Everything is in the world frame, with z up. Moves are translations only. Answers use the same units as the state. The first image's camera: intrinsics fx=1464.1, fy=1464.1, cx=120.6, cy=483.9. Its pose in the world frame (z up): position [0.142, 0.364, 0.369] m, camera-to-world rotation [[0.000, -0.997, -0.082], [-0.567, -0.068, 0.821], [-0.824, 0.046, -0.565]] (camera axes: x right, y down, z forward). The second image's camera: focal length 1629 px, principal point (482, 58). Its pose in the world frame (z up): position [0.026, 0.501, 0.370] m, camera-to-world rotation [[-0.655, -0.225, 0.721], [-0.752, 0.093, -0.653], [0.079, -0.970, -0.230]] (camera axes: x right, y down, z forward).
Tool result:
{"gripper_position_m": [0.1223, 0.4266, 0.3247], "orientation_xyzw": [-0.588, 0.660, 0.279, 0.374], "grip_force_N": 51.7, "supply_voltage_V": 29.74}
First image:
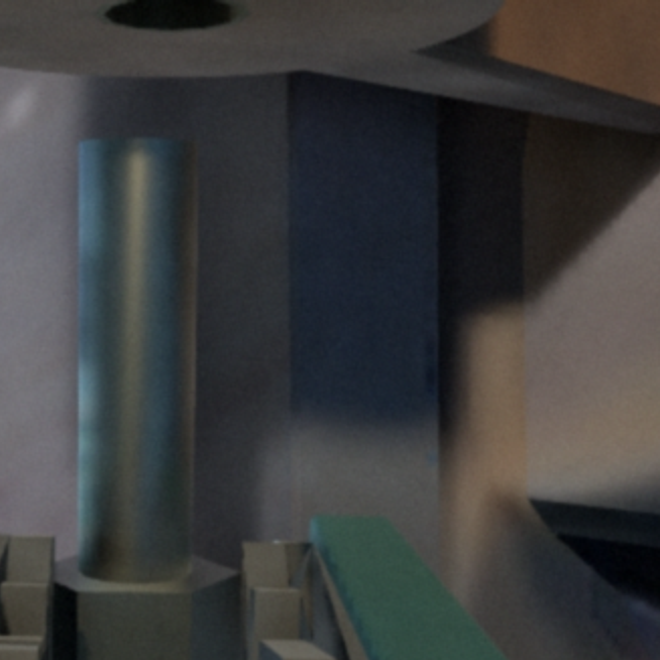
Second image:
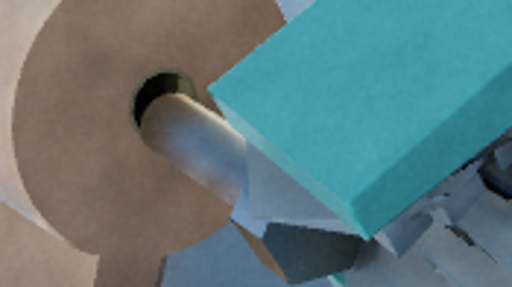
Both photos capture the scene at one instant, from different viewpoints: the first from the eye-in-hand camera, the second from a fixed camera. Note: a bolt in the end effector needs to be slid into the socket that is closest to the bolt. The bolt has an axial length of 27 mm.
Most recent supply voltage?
29.74 V
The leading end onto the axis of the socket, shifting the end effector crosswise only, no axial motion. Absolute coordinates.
[0.1223, 0.4238, 0.3247]
